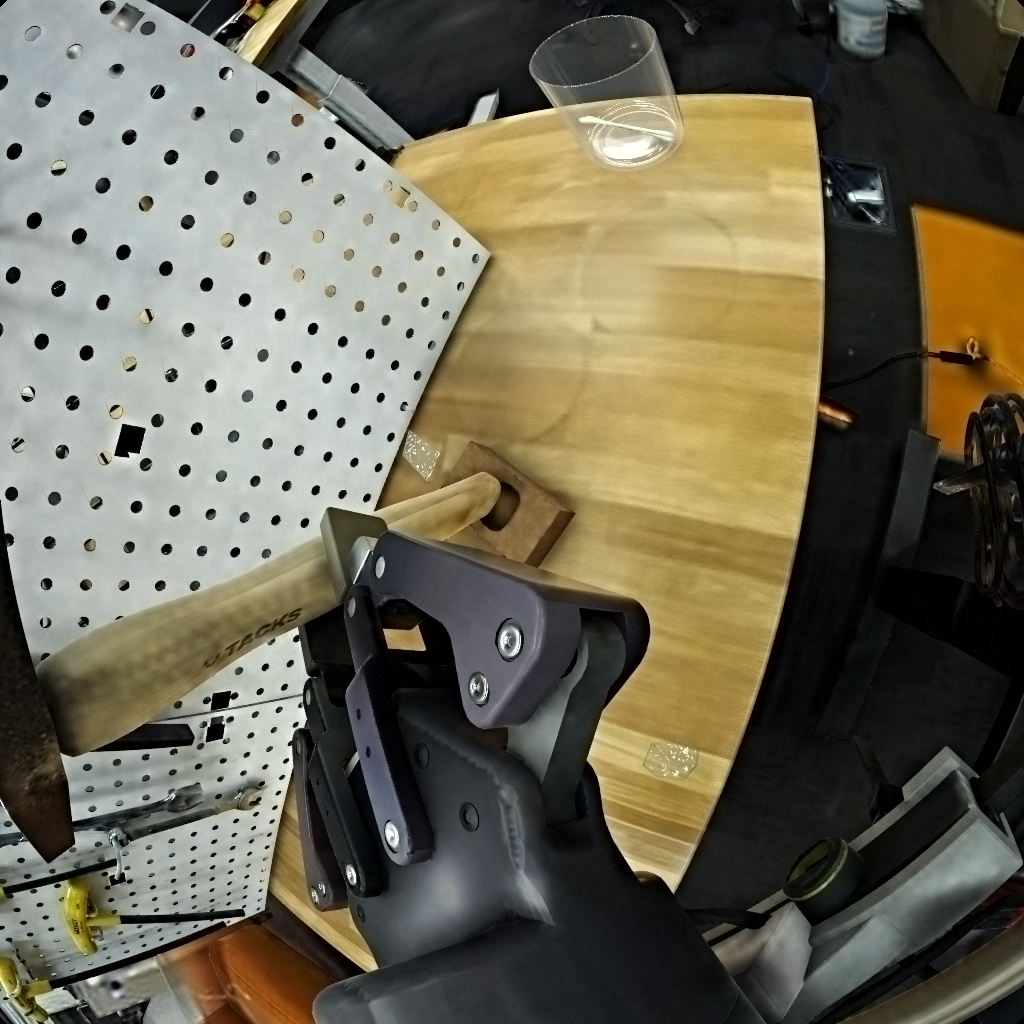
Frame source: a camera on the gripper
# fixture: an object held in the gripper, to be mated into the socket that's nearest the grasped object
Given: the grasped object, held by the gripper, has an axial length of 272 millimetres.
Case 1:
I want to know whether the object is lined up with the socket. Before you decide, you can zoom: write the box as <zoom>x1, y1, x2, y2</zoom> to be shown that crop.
<zoom>370, 390, 590, 610</zoom>
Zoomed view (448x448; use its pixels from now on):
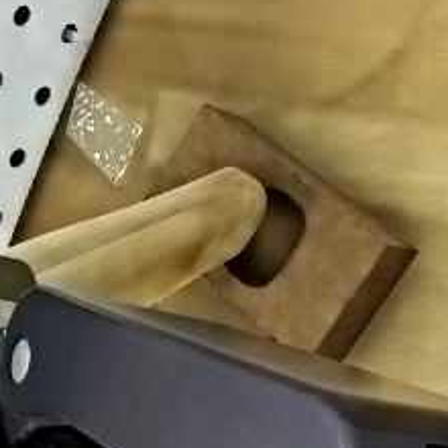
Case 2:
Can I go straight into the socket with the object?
No. Swing the object's rear end 13.2° up in the image and 13.5° farther from the camera, pivoting on its leading end. Shift the object 0.5 cm down in the image and 0.6 cm closer to the camera. Then guide it straight in.
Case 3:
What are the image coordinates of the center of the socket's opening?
(262, 237)
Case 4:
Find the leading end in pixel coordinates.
(229, 212)
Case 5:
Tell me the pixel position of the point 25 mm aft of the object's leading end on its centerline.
(197, 227)
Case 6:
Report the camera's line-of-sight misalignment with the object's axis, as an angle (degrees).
22.1
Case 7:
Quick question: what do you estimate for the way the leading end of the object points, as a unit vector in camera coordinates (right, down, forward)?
[0.28, -0.19, 0.94]
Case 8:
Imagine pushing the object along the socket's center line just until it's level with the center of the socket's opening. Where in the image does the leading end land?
(249, 216)
